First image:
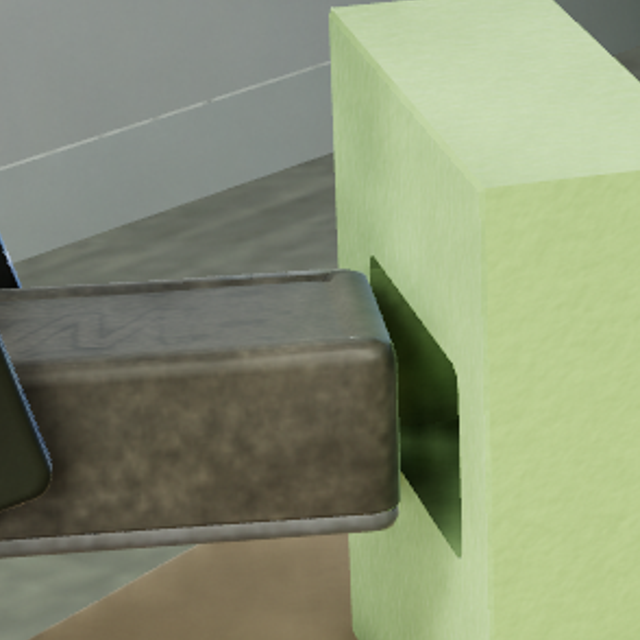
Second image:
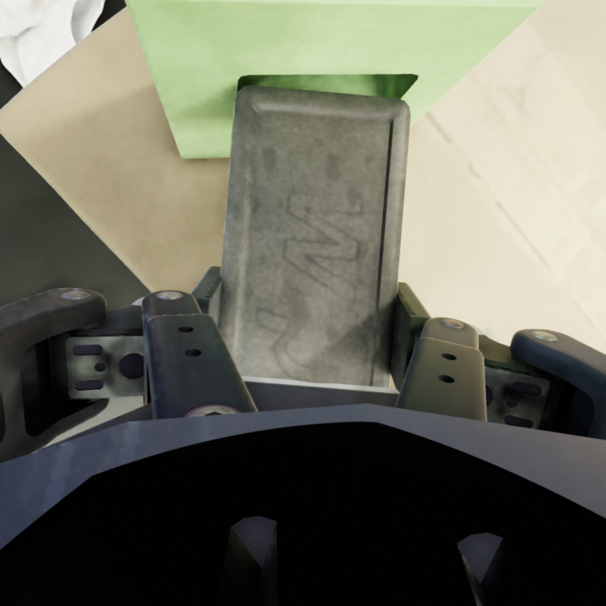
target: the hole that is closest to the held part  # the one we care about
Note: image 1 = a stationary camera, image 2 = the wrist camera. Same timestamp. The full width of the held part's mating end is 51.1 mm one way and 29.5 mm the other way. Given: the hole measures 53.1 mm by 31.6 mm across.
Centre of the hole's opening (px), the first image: (414, 402)
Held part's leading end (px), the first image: (387, 394)
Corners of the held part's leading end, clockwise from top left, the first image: (369, 268), (398, 344), (405, 528), (377, 439)
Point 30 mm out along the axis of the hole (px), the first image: (224, 427)
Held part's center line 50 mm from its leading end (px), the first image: (61, 415)
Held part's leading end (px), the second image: (321, 108)
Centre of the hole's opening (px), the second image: (322, 97)
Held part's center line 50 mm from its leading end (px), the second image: (309, 269)
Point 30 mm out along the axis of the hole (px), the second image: (329, 193)
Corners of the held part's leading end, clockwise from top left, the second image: (240, 80), (409, 96), (388, 131), (249, 119)
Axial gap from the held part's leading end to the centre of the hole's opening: 4.1 mm
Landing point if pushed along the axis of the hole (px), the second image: (320, 95)
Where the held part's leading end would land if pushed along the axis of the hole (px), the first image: (412, 390)
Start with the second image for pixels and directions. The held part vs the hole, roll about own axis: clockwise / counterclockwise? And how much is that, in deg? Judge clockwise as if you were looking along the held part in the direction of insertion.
Counterclockwise, 7°
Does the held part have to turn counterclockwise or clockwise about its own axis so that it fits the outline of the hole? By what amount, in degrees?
Clockwise, 7°
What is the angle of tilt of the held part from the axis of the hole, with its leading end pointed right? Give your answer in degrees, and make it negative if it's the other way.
9
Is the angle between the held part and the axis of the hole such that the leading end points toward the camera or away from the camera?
Away
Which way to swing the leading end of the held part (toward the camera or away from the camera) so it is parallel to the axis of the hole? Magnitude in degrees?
Toward, 2°
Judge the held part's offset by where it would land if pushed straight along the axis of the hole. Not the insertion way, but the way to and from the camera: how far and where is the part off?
1.9 mm too close to the camera
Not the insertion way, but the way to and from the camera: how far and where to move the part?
1.9 mm farther from the camera
